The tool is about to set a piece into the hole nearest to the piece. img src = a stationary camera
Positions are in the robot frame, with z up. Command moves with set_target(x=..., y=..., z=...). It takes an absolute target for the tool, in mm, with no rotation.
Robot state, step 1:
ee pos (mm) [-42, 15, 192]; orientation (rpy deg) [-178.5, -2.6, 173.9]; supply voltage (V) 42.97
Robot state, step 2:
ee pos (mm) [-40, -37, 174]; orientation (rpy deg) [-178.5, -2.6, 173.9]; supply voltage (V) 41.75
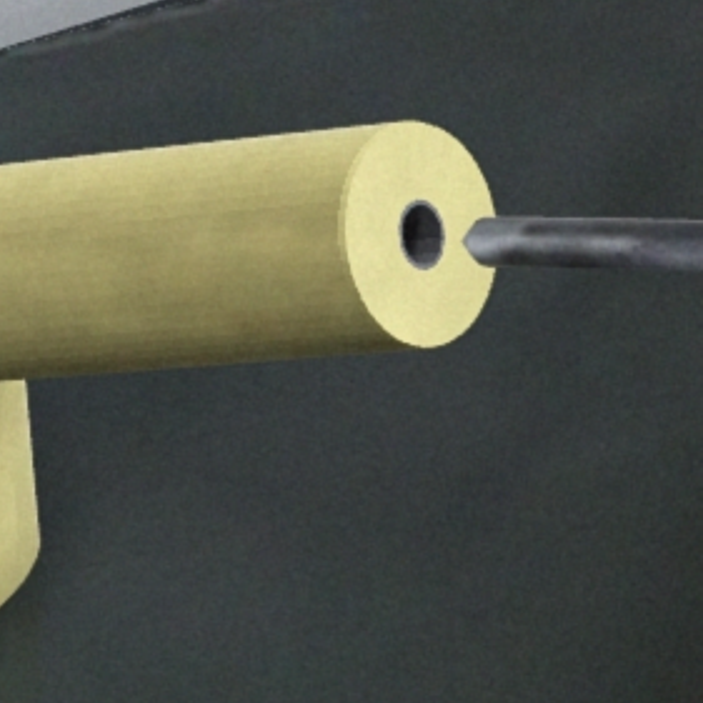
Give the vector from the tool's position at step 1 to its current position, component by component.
[2, -52, -18]
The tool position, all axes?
[-40, -37, 174]
